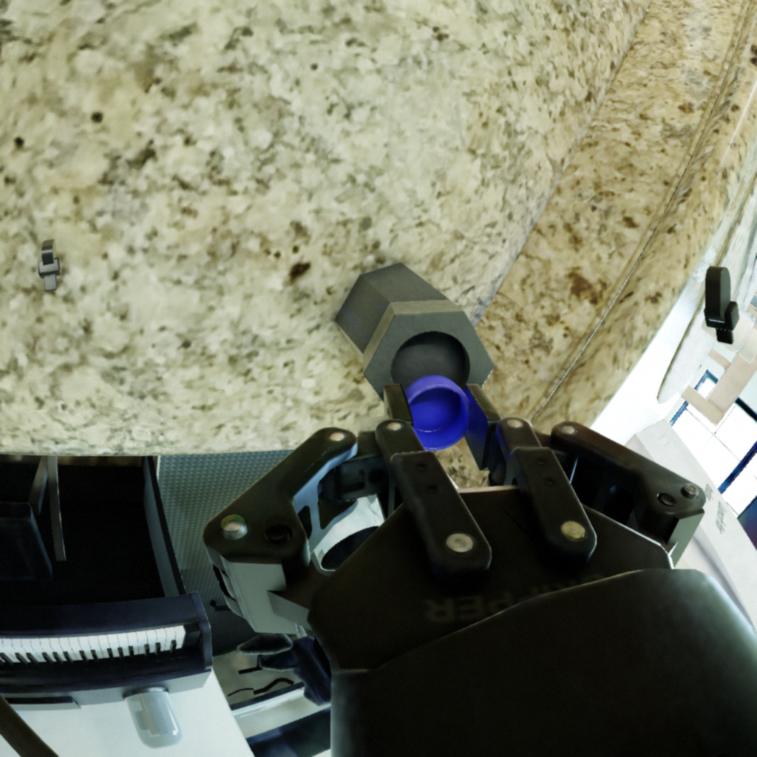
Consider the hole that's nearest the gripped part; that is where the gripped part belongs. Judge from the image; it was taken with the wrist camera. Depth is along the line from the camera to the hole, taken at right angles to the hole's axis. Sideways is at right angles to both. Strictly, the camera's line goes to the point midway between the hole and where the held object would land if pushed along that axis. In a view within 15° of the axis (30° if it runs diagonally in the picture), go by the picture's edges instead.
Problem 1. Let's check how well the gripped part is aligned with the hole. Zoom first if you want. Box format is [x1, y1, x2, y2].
[370, 280, 560, 470]
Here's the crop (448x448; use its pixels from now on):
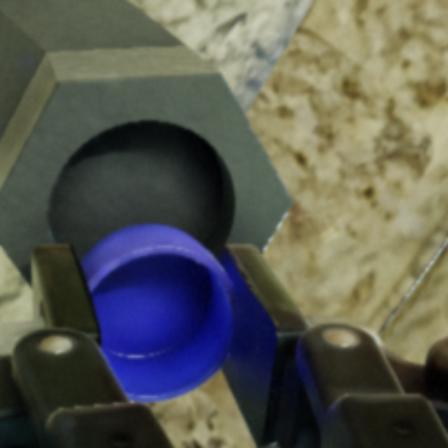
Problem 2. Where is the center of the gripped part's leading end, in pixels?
(142, 292)
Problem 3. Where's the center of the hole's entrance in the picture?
(142, 212)
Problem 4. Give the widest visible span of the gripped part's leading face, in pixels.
150
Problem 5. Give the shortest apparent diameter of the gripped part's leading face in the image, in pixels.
133
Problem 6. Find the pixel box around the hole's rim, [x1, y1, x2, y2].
[48, 121, 235, 298]
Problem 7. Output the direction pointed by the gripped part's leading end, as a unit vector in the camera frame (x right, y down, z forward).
[-0.05, -0.31, 0.95]
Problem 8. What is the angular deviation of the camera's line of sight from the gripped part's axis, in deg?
24
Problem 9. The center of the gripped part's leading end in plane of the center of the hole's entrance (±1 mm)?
no
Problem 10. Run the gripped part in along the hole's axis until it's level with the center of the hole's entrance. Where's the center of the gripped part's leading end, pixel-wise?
(138, 283)
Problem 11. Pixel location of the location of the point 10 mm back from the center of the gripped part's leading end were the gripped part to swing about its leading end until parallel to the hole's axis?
(150, 316)
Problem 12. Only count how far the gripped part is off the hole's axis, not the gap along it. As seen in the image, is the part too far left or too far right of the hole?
Too far left
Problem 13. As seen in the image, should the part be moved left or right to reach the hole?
Right
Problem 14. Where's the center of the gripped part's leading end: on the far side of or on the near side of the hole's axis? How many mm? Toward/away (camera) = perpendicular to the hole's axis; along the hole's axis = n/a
13 mm to the far side
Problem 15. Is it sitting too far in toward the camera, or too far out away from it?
Too far out away from it
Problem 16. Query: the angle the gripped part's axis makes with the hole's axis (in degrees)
3
